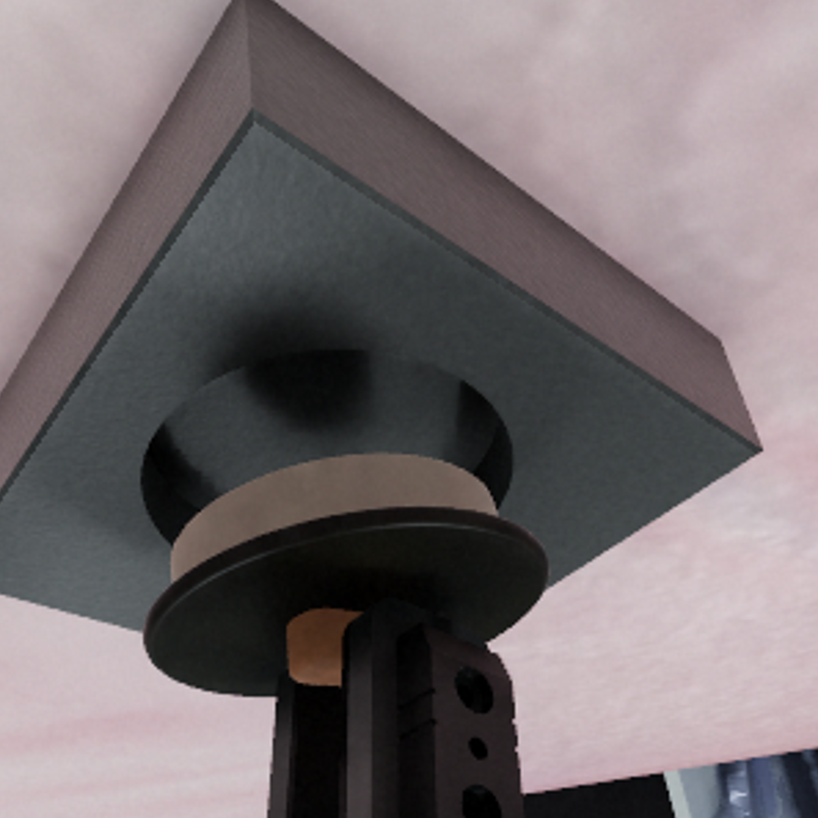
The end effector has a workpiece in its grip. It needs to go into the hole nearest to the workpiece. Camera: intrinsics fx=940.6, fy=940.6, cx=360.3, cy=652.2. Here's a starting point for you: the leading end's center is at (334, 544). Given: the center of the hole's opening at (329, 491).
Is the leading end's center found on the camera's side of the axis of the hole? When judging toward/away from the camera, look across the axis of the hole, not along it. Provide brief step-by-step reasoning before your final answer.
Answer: Leading end at (334, 544), hole at (329, 491)
Gap along the axis ≈ 15.8 mm
Pushed straight in, it lands at (326, 463)
Its miss has a component of 28.2 px towards the camera
Scale that way ≈ 4.02 px/mm
Offset = 28.2 / 4.02 = 7.0 mm
Final answer: Yes
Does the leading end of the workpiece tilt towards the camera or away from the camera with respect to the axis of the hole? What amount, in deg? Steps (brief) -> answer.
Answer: If it were straight, the workpiece would be seen about 54° from end-on
It's seen about 63° from end-on
Its rear end leans 63 - 54 = 9° away from the camera, so its leading end points towards the camera
Final answer: 9 deg towards
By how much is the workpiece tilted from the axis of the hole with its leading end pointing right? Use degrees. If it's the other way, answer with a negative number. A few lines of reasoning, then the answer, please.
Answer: Leading end at (334, 544)
10 mm back along its center line: (346, 603)
If it were straight, that would be at (339, 600)
The difference has a component of 6.6 px right
At about 6.85 px/mm, that's 6.6 / 6.85 = 1.0 mm
Its rear end leans asin(1.0 / 10) = 6° that way, so its leading end points left
Final answer: -6
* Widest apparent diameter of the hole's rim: 373 px
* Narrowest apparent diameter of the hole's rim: 241 px
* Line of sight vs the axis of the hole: 51 deg
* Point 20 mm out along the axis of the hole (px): (339, 592)
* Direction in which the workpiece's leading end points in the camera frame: [-0.19, -0.92, 0.35]
